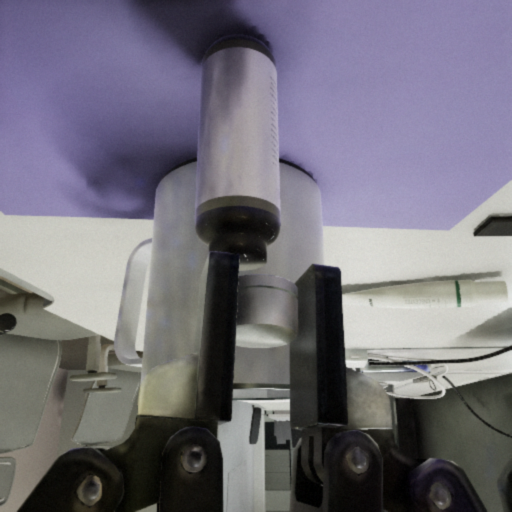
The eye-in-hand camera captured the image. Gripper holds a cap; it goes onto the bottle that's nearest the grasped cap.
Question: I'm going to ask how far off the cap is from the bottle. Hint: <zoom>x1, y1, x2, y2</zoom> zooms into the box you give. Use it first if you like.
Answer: <zoom>170, 210, 340, 380</zoom>
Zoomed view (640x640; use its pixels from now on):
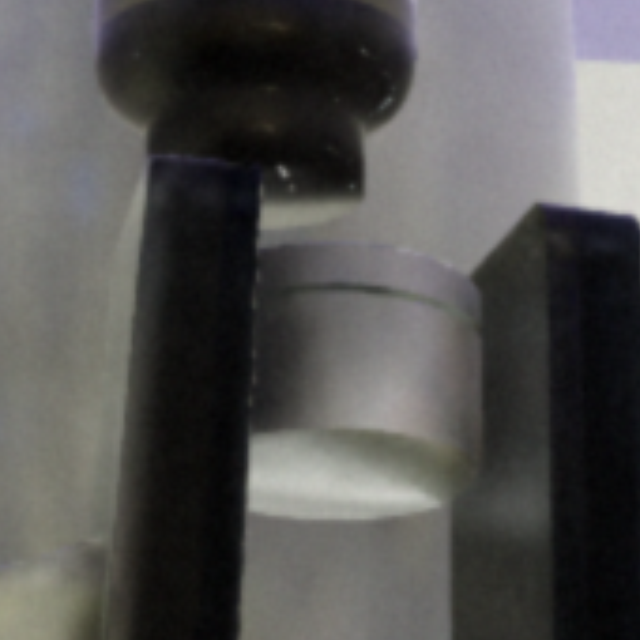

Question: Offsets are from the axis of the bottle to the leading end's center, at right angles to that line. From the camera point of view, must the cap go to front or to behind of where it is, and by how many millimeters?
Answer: To front, 3 mm

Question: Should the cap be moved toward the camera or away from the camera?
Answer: toward the camera

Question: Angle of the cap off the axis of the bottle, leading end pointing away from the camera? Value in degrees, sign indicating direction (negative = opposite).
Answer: 7.2

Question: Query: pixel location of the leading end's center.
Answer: [334, 301]

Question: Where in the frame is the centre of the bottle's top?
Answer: [254, 195]

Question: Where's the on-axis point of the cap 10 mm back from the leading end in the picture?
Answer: [333, 432]

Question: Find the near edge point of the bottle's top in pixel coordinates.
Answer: [251, 155]

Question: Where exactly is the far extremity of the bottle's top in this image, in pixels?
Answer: [256, 230]

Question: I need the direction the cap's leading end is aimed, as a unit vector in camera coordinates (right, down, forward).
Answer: [0.01, -0.89, 0.46]

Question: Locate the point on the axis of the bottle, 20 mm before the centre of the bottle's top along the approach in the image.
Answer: [251, 469]

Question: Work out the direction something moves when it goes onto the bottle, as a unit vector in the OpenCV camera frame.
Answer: [0.00, -0.94, 0.34]

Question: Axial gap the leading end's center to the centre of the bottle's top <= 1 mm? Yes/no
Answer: no

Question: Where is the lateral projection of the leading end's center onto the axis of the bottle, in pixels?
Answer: [253, 288]

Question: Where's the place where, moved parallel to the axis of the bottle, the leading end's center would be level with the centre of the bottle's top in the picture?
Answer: [333, 209]

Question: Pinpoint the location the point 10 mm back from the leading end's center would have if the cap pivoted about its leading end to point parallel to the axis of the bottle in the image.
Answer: [334, 437]
